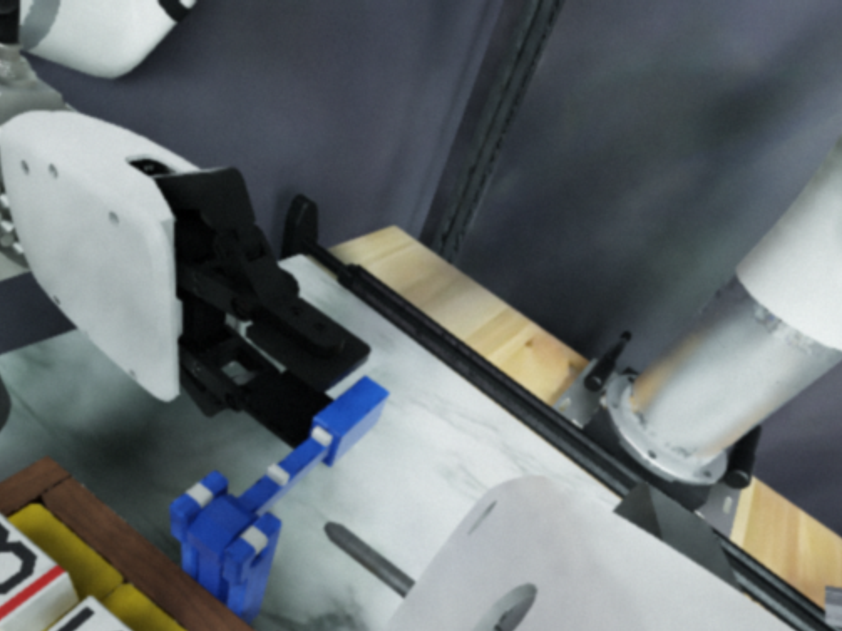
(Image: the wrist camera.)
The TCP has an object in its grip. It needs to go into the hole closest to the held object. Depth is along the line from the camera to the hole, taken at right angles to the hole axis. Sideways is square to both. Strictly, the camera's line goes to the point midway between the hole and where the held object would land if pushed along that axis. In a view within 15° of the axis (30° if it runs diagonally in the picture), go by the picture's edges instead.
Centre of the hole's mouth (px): (259, 557)
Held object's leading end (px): (325, 524)
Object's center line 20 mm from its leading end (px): (376, 564)
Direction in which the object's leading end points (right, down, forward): [-0.81, -0.57, 0.16]
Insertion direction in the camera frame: [-0.81, -0.57, 0.16]
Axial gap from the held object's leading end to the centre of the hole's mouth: 12.2 mm
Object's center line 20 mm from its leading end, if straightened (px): (376, 564)
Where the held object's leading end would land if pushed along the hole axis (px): (295, 501)
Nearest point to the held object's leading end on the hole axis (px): (288, 580)
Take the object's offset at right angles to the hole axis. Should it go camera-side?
No.
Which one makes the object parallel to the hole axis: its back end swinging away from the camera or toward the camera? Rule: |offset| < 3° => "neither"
neither
